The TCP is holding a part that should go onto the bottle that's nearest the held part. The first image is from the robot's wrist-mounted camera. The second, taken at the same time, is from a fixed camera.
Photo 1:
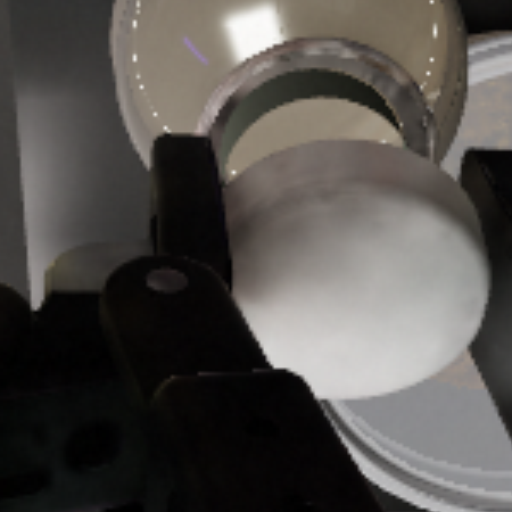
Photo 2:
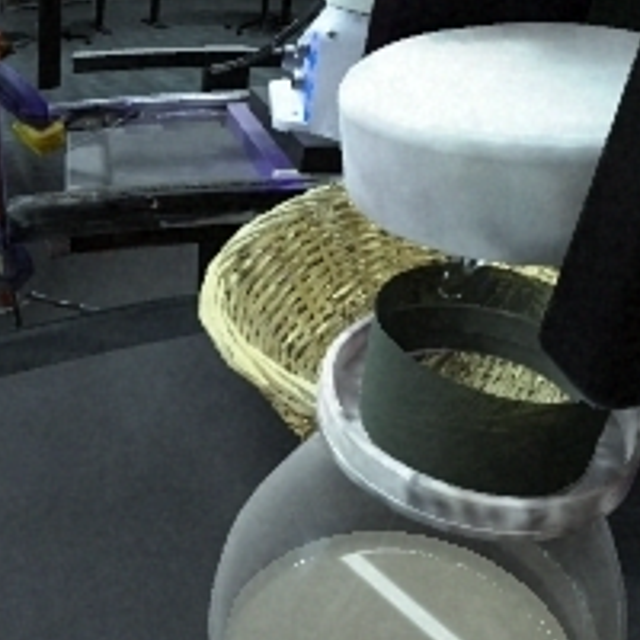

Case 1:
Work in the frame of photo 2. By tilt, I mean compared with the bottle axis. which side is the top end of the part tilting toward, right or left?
left
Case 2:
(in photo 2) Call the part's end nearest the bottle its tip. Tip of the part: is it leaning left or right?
Right.
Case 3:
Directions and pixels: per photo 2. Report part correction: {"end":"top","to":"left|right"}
{"end":"top","to":"right"}
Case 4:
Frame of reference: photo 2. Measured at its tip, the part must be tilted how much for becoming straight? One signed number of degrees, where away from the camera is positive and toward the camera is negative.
-10°
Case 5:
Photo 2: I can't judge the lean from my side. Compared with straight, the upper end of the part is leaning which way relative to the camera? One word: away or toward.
toward
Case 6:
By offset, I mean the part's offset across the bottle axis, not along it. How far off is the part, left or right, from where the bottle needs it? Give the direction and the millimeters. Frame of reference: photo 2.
0.7 mm left
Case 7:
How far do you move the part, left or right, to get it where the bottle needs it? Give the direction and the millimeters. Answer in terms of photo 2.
0.7 mm right
